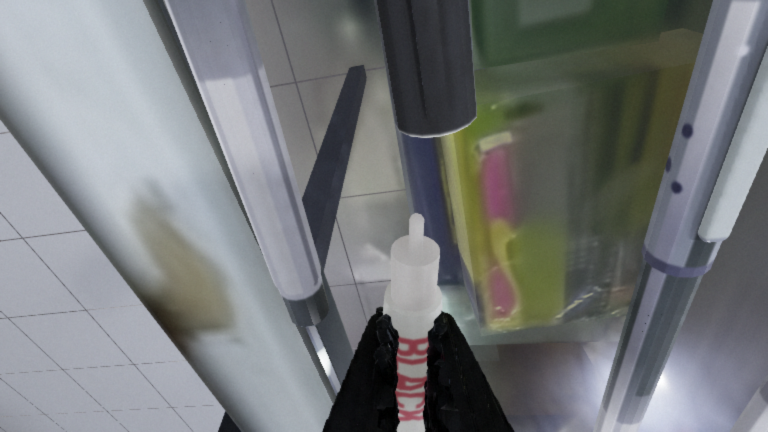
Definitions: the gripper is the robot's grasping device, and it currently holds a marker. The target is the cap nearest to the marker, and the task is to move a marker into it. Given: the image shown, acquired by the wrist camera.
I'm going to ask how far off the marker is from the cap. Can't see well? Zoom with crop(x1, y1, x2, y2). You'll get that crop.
crop(210, 10, 540, 340)
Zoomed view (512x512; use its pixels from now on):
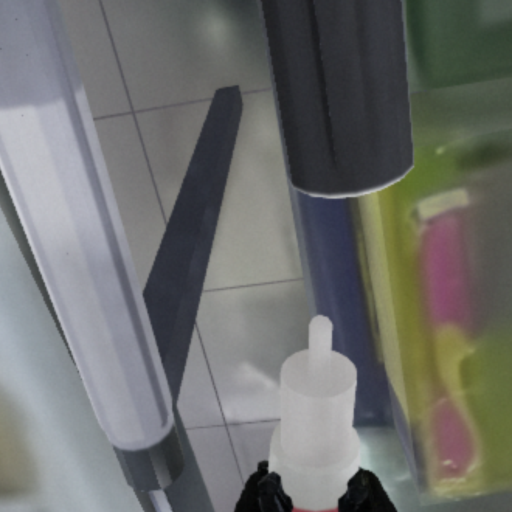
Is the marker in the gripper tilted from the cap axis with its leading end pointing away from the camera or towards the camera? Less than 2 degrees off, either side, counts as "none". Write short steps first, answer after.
Leading end at [321, 317]
20 mm back along its center line: [314, 465]
If it were straight, that would be at [347, 462]
The difference has a component of 1.1 px towards the camera
At about 7.06 px/mm, that's 1.1 / 7.06 = 0.2 mm
Its tail end leans asin(0.2 / 20) = 1° that way, so its leading end points away from the camera
=> none
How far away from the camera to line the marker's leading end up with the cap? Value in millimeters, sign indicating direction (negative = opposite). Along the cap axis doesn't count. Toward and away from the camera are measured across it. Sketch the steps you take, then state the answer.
Leading end at [321, 317], cap at [351, 171]
Gap along the axis ≈ 12.5 mm
Pushed straight in, it lands at [298, 192]
Its miss has a component of 12.2 px towards the camera
Scale that way ≈ 5.11 px/mm
Offset = 12.2 / 5.11 = 2.4 mm
=> 2.4
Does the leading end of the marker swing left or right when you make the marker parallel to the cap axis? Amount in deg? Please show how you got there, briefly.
Leading end at [321, 317]
20 mm back along its center line: [314, 465]
If it were straight, that would be at [347, 462]
The difference has a component of 32.6 px left
At about 9.11 px/mm, that's 32.6 / 9.11 = 3.6 mm
Its tail end leans asin(3.6 / 20) = 10° that way, so its leading end points right
=> Left, 10 degrees
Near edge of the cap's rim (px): [356, 193]
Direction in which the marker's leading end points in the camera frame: [-0.01, -0.81, -0.58]
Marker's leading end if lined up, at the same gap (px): [366, 295]
